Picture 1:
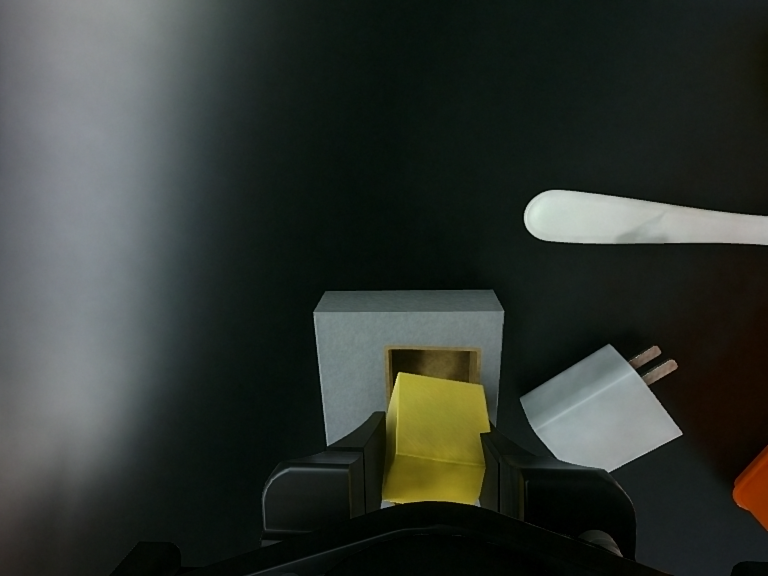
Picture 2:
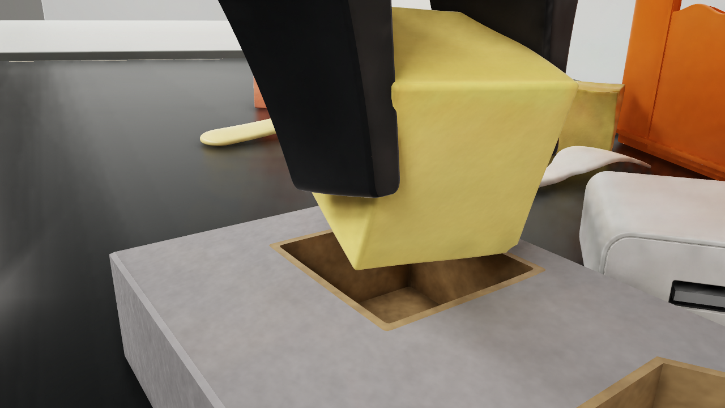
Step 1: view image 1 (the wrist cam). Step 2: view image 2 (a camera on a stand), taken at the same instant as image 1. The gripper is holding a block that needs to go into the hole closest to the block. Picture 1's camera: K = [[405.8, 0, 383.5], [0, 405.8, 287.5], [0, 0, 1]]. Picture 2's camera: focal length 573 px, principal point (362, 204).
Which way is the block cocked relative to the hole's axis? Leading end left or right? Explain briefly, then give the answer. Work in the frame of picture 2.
Leading end at (400, 206)
30 mm back along its center line: (439, 69)
If it were straight, that would be at (406, 56)
The difference has a component of 32.2 px right
At about 5.56 px/mm, that's 32.2 / 5.56 = 5.8 mm
Its back end leans asin(5.8 / 30) = 11° that way, so its leading end points left
Answer: Left

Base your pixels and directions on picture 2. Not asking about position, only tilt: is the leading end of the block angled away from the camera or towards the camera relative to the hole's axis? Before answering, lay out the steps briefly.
If it were straight, the block would be seen about 69° from end-on
It's seen about 56° from end-on
Its back end leans 69 - 56 = 13° towards the camera, so its leading end points away from the camera
Answer: Away

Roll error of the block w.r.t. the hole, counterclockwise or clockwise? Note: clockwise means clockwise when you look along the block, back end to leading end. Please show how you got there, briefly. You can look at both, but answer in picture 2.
Across its leading end, its midline runs from (321, 213) to (470, 200)
Matched to the hole, that would run from (329, 224) to (461, 191)
So it's rolled about 12° clockwise
Answer: Clockwise

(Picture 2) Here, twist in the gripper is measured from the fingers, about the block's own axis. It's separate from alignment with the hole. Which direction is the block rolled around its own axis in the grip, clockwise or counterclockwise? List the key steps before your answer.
Across its leading end, its midline runs from (321, 213) to (470, 200)
Square in the fingers, that would run from (329, 225) to (460, 190)
So it's rolled about 13° clockwise
Answer: Clockwise

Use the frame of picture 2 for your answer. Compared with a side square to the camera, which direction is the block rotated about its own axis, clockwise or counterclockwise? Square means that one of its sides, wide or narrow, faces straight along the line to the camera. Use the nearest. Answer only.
Counterclockwise

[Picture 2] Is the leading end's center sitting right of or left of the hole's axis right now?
Left

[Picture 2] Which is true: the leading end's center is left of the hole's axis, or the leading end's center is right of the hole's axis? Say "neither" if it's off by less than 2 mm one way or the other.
neither
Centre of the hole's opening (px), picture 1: (432, 388)
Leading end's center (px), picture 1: (431, 404)
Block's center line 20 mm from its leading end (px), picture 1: (433, 448)
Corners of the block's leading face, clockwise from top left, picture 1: (398, 370), (484, 383), (460, 432), (384, 422)
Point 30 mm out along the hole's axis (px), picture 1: (435, 434)
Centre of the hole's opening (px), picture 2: (402, 256)
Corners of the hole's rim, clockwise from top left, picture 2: (278, 245), (411, 211), (535, 269), (388, 326)
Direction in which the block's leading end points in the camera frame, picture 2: [-0.19, 0.80, 0.56]
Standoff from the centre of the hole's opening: 11.6 mm
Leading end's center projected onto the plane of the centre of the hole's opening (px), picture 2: (398, 257)
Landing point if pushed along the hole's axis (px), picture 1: (430, 388)
